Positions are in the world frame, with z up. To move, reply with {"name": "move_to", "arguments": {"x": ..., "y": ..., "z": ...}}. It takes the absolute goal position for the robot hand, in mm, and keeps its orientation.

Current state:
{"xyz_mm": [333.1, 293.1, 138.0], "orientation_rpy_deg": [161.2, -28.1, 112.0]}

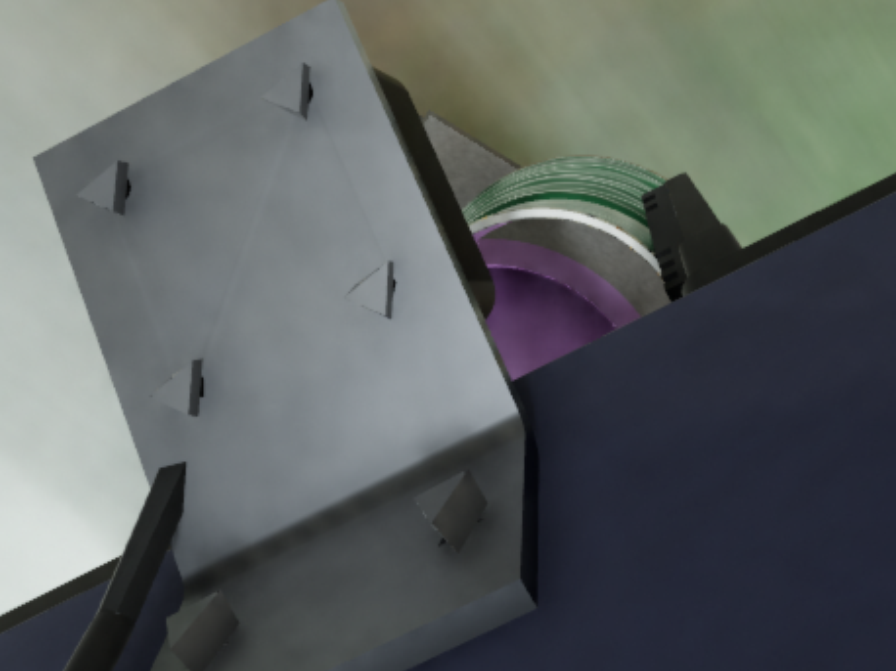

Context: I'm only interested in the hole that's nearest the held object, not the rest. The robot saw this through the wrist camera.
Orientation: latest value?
[161.2, -28.1, 112.0]
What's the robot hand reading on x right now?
333.1
